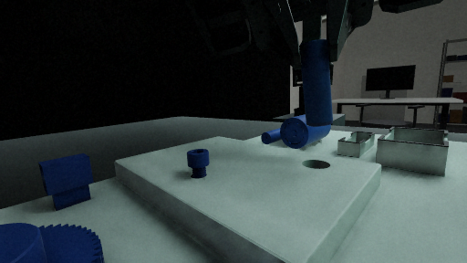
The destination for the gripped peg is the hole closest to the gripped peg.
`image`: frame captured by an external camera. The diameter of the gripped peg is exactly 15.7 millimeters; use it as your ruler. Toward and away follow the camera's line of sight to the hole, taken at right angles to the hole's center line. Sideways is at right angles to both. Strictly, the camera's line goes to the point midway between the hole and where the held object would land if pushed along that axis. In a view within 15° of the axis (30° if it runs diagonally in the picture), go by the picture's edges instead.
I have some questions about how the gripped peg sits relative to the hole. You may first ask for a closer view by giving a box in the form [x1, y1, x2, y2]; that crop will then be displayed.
[220, 50, 420, 250]
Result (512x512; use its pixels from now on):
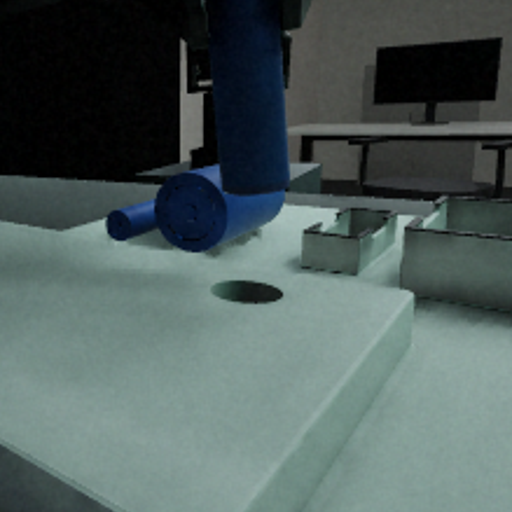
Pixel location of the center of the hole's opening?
(245, 290)
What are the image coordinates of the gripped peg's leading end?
(255, 188)
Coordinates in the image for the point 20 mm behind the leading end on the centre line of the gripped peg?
(248, 107)
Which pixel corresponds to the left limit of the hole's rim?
(209, 288)
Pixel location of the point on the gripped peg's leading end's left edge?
(221, 191)
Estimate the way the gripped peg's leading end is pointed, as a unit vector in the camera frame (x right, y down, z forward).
[0.16, 0.97, 0.20]
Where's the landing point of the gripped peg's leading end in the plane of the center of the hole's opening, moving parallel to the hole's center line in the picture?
(252, 284)
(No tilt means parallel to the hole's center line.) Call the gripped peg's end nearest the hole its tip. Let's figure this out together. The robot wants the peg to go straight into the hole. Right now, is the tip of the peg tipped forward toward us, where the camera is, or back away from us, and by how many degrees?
Back away from us, 3 degrees.
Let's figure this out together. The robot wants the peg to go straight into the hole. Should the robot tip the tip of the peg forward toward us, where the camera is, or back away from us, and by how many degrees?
Forward toward us, 3 degrees.
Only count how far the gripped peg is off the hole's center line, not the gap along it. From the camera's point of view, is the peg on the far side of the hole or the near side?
The far side
